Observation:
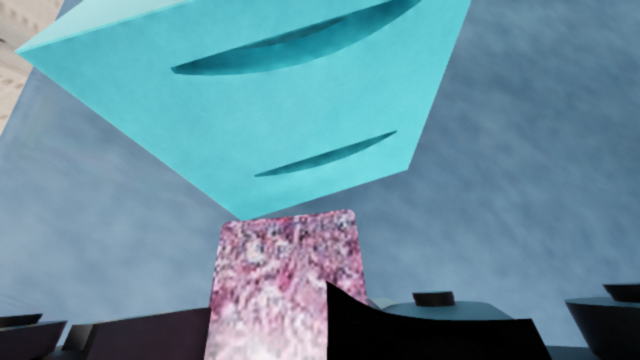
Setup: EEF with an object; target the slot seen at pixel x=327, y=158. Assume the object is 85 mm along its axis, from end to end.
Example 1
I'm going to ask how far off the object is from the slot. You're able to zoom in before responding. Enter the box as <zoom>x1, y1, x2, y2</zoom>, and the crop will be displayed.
<zoom>130, 0, 490, 360</zoom>
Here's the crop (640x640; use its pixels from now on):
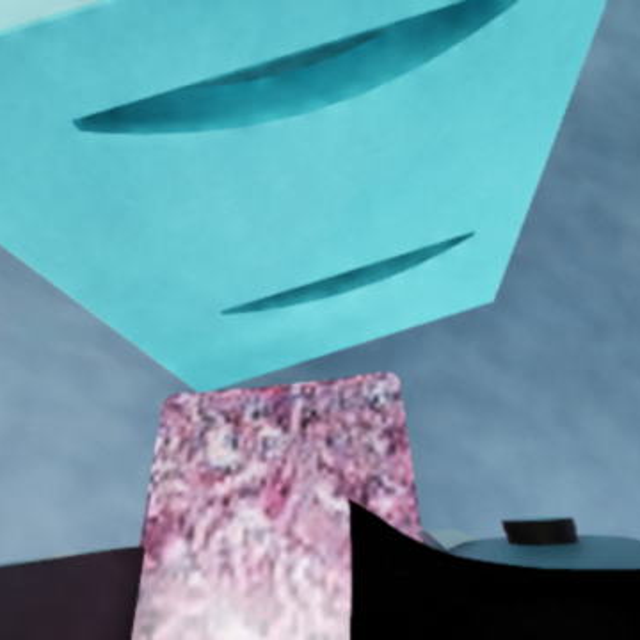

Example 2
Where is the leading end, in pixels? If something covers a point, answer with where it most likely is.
(278, 384)

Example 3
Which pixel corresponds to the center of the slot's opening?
(350, 281)

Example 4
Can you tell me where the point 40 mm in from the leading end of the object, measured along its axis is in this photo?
(275, 599)

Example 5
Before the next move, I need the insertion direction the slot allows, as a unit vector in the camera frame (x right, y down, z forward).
[-0.26, -0.79, 0.55]

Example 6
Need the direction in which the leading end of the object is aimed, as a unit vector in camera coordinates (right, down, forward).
[-0.06, -0.88, 0.47]

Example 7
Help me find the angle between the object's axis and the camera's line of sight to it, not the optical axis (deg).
72°

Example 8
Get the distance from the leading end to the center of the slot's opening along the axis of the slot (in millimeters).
14.3 mm

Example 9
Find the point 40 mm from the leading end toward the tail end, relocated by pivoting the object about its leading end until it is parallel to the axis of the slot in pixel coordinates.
(318, 594)

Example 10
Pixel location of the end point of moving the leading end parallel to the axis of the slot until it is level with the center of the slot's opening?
(269, 333)

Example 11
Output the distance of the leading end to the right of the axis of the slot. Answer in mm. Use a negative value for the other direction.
-22.3

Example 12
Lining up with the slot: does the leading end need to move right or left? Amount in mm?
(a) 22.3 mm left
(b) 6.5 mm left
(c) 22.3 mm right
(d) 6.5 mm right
c

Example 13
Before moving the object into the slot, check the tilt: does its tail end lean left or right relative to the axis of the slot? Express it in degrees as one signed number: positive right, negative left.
-12

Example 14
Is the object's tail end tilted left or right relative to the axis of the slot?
Left

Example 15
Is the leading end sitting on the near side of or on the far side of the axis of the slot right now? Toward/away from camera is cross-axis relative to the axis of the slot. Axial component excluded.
Far side

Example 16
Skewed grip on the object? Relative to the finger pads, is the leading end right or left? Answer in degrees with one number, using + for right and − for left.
0

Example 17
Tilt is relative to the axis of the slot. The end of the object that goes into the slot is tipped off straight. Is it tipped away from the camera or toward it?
toward

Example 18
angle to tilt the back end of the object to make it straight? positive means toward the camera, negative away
+6°
